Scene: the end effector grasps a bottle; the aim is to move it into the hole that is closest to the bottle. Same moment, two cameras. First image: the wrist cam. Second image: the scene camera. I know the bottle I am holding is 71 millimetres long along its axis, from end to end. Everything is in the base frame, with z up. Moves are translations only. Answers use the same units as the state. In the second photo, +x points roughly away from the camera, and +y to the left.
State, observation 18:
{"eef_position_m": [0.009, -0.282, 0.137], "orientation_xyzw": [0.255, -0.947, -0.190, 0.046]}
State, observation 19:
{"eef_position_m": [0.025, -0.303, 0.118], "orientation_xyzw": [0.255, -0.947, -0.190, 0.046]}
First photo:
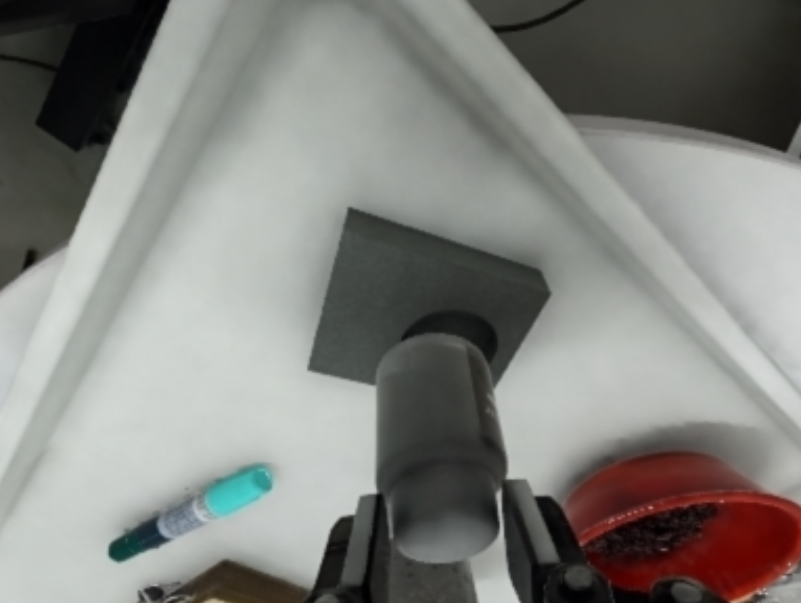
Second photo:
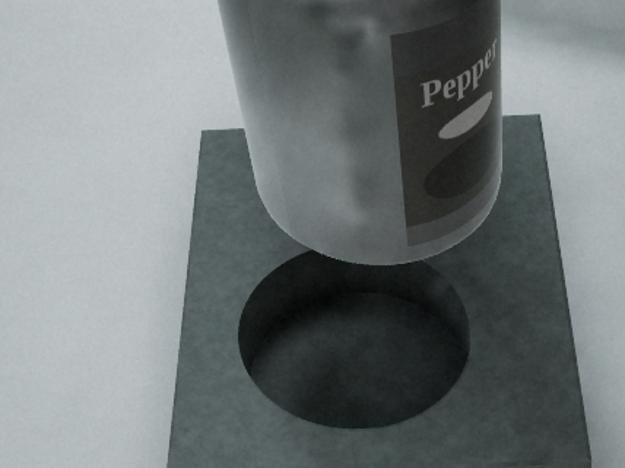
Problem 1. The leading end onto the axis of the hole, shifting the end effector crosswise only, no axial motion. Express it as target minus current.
[-0.012, 0.005, 0.000]

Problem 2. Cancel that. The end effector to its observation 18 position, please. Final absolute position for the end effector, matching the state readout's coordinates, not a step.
[0.009, -0.282, 0.137]
